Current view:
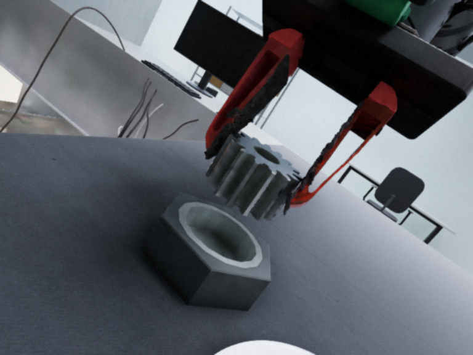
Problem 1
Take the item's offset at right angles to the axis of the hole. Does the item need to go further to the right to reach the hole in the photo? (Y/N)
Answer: Y
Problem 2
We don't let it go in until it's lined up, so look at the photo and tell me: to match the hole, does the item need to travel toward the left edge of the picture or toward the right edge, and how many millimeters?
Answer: Toward the right edge, 2.9 mm
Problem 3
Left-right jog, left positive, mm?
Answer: -2.9 mm
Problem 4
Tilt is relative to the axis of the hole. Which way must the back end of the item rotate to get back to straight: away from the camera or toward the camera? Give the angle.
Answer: Away from the camera, 4°
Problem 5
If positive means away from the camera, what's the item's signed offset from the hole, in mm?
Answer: +3.3 mm
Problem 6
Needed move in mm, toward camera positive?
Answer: 3.3 mm
